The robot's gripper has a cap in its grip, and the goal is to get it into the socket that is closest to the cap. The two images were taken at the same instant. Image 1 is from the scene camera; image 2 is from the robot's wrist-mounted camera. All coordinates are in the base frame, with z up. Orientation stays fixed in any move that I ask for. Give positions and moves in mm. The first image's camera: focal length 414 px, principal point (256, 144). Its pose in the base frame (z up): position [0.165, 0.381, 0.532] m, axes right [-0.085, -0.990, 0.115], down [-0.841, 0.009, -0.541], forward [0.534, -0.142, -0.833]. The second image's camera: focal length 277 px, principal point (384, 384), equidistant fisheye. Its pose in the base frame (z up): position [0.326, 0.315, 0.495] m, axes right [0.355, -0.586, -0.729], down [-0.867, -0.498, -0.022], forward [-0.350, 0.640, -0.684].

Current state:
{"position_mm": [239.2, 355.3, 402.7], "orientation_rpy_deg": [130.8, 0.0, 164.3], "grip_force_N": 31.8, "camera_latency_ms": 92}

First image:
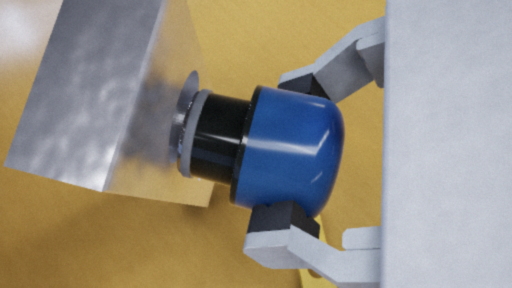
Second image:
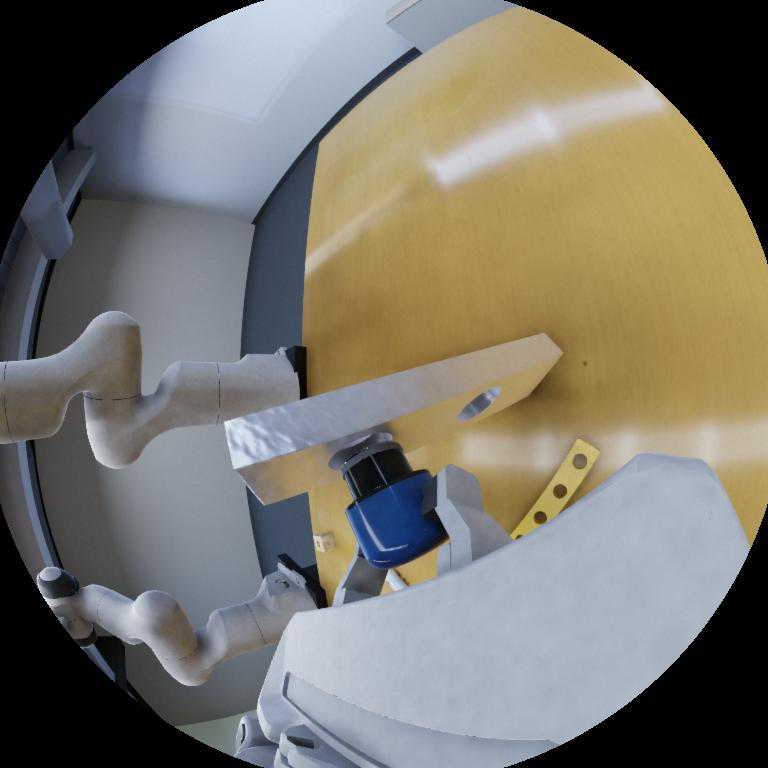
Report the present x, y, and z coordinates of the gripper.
[239.2, 355.3, 402.7]

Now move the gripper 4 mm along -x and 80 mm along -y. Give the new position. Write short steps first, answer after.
Now at [239.2, 355.3, 402.7]
Move by [-4.0, -80.0, 0.0]
x: 239.2 - 4.0 = 235.2
y: 355.3 - 80.0 = 275.3
z: 402.7 + 0.0 = 402.7
Final answer: [235.2, 275.3, 402.7]
